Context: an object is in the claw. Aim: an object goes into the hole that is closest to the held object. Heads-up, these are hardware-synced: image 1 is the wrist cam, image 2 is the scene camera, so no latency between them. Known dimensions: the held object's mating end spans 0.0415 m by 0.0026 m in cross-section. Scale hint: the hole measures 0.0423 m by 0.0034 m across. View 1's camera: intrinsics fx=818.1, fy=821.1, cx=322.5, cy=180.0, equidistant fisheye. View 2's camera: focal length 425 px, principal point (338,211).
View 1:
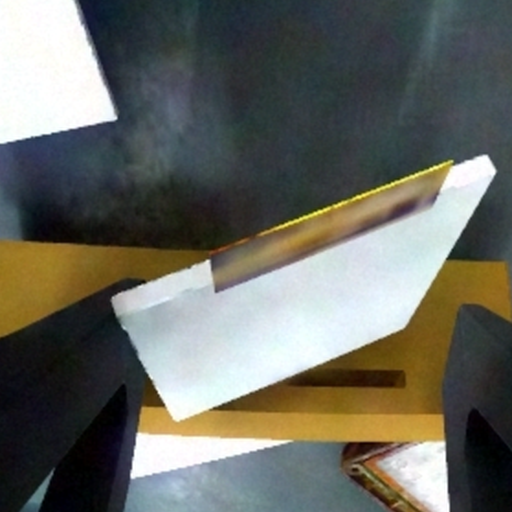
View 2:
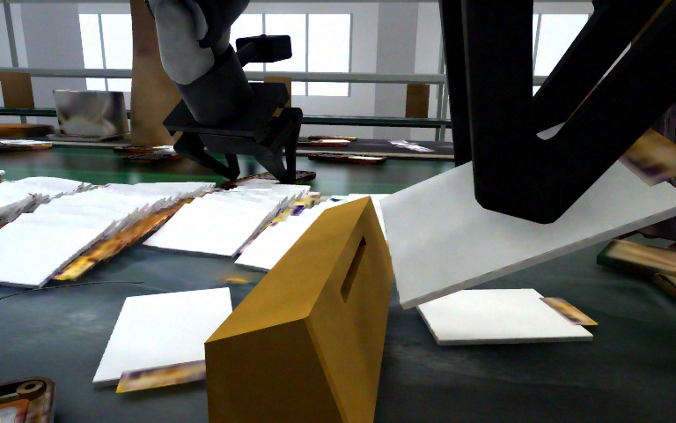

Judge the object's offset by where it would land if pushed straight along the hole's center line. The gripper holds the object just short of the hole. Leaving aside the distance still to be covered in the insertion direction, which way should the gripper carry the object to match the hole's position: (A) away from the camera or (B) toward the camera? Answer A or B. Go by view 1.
A

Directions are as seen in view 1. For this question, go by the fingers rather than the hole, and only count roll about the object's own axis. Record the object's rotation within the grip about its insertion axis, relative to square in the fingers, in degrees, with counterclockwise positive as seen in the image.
+27°

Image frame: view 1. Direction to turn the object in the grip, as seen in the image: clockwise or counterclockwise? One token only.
clockwise

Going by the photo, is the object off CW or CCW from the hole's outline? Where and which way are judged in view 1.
It's off 24° CCW.

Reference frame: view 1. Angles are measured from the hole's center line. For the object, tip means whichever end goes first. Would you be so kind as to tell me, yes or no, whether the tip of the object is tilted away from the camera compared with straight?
Yes

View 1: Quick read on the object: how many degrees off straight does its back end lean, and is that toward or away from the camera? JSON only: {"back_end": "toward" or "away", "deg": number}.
{"back_end": "toward", "deg": 6}
